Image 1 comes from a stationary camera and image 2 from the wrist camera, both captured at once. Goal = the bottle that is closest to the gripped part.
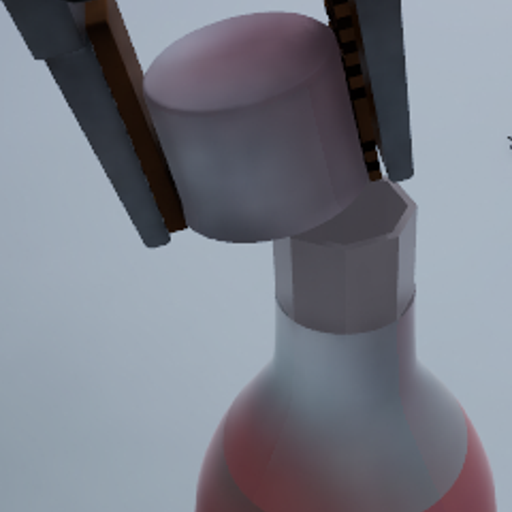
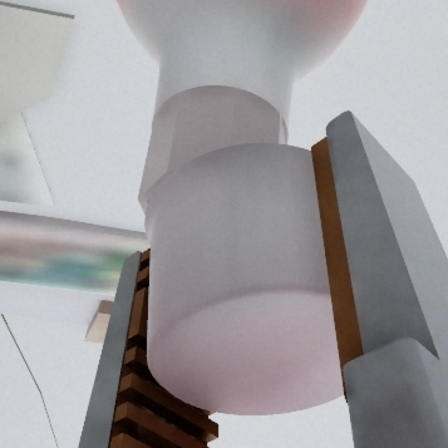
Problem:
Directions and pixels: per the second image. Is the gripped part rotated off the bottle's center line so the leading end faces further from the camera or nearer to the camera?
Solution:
Further
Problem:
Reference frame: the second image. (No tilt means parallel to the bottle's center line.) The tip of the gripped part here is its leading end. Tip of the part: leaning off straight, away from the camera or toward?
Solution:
Away
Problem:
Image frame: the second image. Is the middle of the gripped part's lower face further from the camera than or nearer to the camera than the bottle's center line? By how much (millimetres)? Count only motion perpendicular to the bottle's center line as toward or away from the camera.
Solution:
10 mm nearer
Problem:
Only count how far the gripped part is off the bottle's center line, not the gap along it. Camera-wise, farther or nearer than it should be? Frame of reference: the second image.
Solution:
Nearer
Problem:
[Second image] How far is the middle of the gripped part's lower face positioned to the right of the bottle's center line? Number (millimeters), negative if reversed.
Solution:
7
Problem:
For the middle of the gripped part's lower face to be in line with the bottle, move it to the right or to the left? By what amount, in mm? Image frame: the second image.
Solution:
7 mm left
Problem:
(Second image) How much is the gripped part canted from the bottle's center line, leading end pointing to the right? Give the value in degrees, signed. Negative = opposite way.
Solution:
-7.5
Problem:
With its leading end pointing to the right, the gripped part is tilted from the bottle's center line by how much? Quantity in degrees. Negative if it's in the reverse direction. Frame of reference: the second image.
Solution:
-7.5
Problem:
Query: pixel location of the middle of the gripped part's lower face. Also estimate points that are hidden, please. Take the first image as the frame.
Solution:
[273, 179]
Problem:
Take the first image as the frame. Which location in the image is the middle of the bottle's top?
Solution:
[344, 206]
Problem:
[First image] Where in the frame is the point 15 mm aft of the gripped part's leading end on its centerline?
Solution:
[250, 99]
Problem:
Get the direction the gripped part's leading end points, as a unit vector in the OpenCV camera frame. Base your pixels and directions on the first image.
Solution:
[0.19, 0.79, 0.58]
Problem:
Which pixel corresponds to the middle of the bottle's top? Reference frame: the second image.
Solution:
[210, 213]
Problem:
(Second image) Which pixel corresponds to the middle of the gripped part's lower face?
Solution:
[253, 225]
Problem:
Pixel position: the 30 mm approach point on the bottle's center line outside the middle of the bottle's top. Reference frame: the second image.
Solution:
[189, 390]
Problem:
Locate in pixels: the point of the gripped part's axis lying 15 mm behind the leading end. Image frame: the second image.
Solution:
[263, 311]
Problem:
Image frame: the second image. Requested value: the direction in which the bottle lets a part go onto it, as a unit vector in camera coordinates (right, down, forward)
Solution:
[0.08, -0.79, 0.60]
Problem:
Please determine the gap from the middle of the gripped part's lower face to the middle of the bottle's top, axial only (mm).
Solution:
8
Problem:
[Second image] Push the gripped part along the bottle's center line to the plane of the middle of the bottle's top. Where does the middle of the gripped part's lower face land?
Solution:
[256, 180]
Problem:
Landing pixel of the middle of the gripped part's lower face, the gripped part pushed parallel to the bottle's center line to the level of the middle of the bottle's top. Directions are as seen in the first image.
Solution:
[275, 222]
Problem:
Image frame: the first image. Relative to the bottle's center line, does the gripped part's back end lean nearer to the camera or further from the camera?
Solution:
Nearer
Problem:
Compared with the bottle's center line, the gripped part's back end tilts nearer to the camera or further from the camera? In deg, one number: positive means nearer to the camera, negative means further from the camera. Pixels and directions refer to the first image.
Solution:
1.7
